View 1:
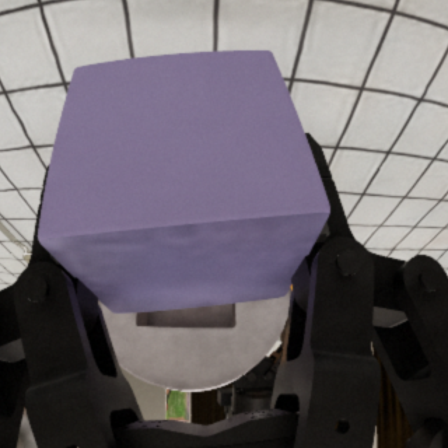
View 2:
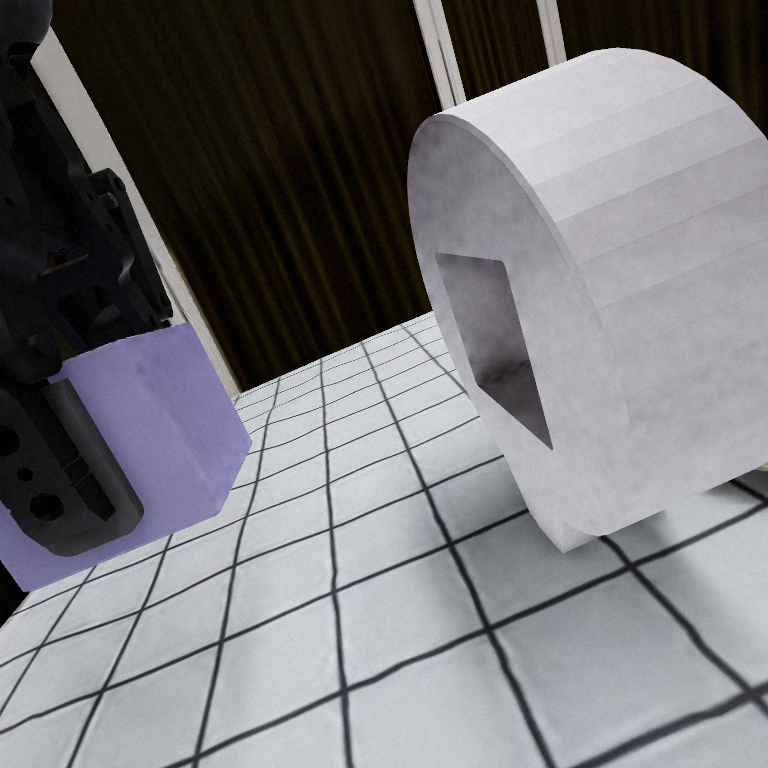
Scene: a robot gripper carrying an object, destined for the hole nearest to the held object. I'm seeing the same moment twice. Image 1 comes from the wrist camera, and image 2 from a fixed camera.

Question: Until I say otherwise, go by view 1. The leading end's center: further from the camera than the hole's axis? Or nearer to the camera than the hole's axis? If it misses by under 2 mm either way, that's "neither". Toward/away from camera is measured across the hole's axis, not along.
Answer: Nearer

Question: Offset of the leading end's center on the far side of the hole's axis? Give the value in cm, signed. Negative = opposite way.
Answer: -1.4

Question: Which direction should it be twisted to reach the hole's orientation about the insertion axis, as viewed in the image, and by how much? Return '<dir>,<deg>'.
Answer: clockwise,7

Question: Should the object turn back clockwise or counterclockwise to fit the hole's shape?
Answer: clockwise

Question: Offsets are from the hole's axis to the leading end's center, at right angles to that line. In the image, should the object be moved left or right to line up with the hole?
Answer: Left

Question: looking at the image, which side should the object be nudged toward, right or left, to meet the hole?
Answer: left

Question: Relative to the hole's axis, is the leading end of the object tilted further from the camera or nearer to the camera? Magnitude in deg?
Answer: 0 degrees

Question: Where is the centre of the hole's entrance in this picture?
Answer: (186, 283)

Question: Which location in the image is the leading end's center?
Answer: (192, 236)

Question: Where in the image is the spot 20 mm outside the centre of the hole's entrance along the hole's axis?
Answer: (183, 269)

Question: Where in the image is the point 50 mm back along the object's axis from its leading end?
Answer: (180, 115)

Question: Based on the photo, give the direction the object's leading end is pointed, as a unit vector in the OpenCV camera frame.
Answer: [-0.03, 0.46, 0.89]

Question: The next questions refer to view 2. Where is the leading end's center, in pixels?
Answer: (204, 403)

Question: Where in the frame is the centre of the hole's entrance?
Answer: (486, 339)

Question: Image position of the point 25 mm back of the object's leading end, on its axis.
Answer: (123, 437)

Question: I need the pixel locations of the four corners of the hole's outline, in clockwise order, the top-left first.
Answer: (433, 251), (504, 261), (554, 452), (476, 384)

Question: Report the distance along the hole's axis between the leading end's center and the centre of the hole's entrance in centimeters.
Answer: 8.1 cm

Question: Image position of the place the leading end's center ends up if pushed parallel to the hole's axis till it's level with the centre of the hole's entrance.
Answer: (463, 293)

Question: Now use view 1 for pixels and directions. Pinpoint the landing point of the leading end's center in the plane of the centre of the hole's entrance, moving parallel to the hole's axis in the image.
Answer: (200, 306)
